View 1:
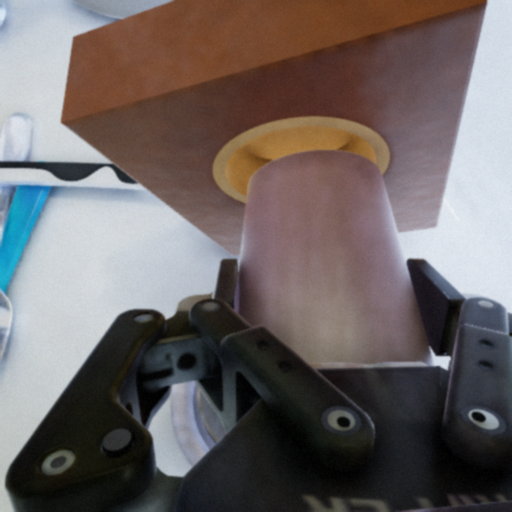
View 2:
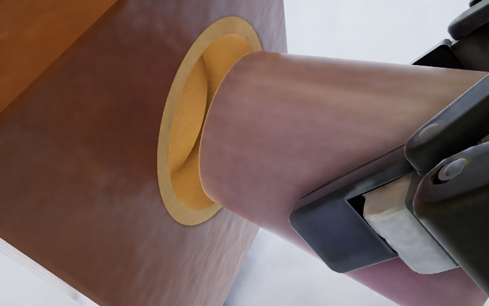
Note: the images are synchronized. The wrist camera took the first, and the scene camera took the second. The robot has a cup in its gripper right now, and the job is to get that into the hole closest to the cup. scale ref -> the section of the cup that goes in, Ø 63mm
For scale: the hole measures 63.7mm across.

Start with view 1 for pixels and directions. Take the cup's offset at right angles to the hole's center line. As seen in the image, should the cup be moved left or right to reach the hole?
Left

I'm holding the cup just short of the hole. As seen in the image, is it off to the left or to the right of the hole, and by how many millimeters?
To the right, 5.4 mm

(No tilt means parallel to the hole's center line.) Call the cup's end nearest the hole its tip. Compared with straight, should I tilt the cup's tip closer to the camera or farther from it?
Farther from the camera.

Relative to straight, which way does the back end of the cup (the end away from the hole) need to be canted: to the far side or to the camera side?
Camera side

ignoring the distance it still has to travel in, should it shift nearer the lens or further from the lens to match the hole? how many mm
nearer the lens, 4.0 mm

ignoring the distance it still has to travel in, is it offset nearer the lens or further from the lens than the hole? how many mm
further from the lens, 4.0 mm
